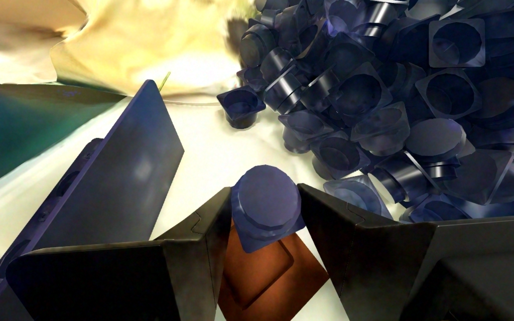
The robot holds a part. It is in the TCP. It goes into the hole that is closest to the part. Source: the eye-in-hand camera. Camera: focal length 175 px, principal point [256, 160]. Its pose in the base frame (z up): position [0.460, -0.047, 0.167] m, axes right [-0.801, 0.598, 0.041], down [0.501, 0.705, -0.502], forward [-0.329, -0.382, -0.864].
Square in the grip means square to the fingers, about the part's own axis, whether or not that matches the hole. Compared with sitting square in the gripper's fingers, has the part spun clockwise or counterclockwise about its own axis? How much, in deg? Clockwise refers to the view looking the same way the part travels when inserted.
Counterclockwise, 19 deg

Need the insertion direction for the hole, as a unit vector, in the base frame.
[0.00, 0.00, -1.00]

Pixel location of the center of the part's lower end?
[263, 207]

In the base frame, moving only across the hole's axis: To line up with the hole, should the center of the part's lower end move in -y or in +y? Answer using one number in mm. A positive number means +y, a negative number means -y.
16.3

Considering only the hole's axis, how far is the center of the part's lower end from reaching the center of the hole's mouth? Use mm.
Unclear when looking along the axis: about 8 to 22 mm. A side view would help.

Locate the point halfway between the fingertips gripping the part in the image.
[262, 193]

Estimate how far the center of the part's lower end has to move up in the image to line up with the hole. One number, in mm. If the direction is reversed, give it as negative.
-26.6

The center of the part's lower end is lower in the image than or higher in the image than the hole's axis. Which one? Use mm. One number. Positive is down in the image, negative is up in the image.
-26.6

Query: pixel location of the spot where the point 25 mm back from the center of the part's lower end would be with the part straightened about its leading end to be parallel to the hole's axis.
[267, 195]

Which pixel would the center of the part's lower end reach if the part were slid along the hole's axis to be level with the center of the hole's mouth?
[262, 213]

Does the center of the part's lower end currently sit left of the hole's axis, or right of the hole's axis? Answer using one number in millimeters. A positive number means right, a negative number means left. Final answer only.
8.5

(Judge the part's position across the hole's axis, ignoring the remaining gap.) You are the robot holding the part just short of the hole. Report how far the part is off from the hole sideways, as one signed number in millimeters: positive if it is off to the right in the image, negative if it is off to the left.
+8.5 mm

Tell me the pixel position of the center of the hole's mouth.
[250, 253]

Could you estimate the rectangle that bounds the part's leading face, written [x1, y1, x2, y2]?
[223, 170, 307, 255]

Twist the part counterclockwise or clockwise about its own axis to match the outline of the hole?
Counterclockwise

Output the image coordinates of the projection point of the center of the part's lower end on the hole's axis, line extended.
[250, 252]

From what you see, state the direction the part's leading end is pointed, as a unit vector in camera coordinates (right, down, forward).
[-0.04, 0.51, 0.86]

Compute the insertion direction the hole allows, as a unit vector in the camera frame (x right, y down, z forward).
[-0.04, 0.50, 0.86]

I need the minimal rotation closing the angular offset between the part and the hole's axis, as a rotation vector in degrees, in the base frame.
[0, 0, 0]
